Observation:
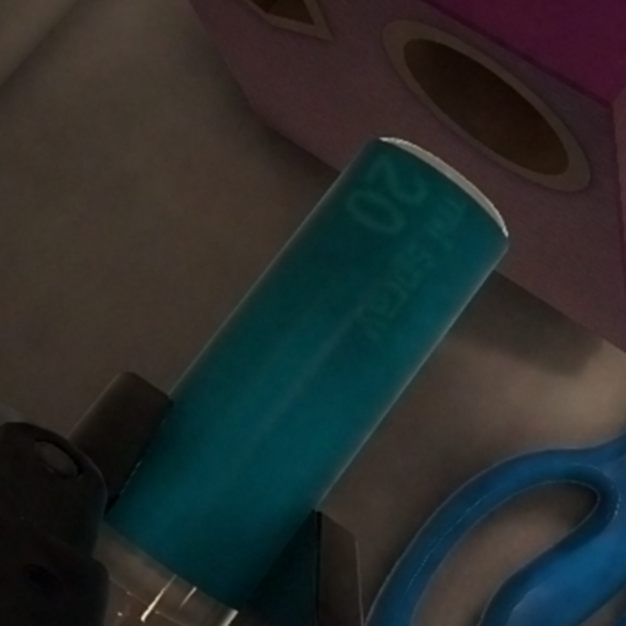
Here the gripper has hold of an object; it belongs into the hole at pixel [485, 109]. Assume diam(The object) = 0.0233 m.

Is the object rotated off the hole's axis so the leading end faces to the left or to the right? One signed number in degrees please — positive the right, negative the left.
0
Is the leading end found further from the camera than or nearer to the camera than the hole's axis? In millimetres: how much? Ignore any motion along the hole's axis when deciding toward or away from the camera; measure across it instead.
Further, 15.6 mm
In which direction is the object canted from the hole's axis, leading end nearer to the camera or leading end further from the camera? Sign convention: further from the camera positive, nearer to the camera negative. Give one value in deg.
-1
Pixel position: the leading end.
x=446, y=184
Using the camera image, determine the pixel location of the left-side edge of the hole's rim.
x=404, y=45
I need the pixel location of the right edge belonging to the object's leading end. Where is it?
x=511, y=235
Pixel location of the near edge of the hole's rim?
x=506, y=81
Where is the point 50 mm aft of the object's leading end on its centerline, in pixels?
x=209, y=493
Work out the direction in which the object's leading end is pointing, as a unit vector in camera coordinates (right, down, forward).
[0.57, -0.79, 0.23]
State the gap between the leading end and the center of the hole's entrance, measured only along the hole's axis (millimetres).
6.6 mm
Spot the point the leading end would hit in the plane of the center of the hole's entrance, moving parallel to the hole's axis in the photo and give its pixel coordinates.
x=475, y=147
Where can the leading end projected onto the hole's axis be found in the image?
x=453, y=149
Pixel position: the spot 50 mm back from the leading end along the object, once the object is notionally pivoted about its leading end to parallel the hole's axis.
x=207, y=492
